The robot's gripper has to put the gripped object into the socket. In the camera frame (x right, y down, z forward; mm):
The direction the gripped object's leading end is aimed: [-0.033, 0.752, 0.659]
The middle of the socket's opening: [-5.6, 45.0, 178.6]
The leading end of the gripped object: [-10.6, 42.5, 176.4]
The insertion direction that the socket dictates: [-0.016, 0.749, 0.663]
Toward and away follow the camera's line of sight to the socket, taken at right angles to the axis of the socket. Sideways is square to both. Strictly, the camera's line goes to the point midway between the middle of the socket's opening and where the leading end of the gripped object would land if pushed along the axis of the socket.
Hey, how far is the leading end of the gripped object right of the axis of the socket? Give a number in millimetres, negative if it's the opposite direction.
-5.0
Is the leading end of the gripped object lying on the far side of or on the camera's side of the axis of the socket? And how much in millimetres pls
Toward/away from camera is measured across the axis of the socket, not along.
Far side, 0.3 mm
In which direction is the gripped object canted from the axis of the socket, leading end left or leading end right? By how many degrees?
Left, 1.0 deg
